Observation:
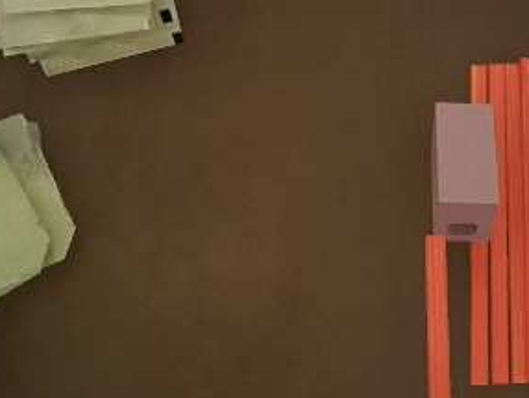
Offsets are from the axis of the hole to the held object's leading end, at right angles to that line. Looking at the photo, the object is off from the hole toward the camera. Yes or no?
Yes
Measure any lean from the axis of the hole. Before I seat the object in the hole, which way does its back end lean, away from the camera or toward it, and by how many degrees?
Away from the camera, by 13.6 degrees.
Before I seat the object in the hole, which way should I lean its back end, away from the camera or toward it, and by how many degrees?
Toward the camera, by 13.6 degrees.
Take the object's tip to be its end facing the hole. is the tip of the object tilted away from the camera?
no
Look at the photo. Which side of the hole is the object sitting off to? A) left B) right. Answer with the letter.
A
